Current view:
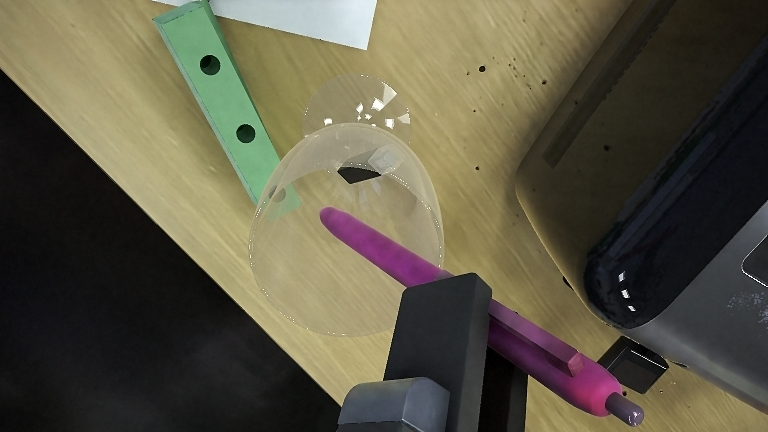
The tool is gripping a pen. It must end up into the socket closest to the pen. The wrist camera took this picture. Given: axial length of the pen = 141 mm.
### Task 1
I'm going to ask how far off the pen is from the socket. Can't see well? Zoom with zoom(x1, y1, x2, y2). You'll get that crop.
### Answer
zoom(200, 70, 430, 300)
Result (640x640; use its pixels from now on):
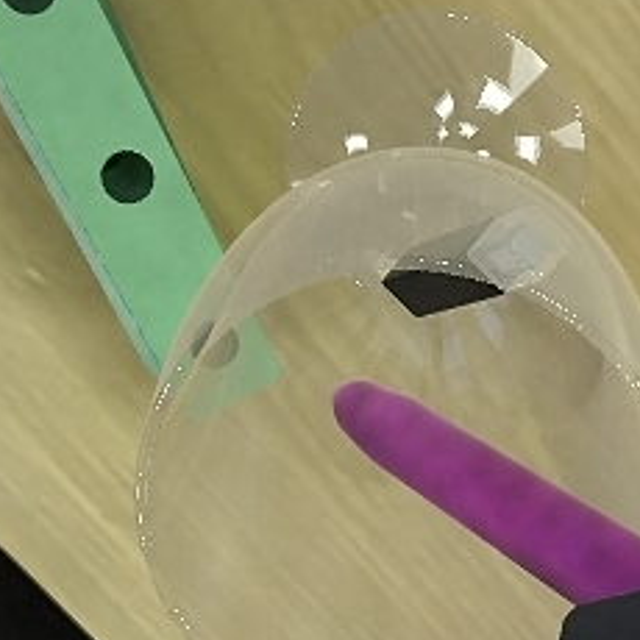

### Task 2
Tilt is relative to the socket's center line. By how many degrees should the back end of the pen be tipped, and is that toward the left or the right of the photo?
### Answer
3°, toward the left.

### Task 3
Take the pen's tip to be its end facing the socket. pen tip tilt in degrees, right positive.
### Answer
-3
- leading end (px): (339, 394)
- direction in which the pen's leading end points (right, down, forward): [-0.48, -0.26, 0.84]

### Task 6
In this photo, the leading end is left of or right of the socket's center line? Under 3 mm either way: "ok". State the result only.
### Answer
left

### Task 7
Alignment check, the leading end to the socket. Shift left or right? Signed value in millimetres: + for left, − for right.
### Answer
-4.4
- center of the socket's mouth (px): (127, 177)

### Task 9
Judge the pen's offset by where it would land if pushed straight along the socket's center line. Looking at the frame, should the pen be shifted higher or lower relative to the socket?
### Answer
Lower

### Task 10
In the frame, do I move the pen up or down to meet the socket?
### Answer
down
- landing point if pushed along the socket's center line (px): (105, 160)
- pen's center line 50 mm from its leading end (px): (516, 510)

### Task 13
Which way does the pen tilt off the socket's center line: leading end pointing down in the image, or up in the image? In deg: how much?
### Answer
down, 5°

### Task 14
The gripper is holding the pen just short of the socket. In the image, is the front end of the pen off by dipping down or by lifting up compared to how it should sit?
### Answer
down
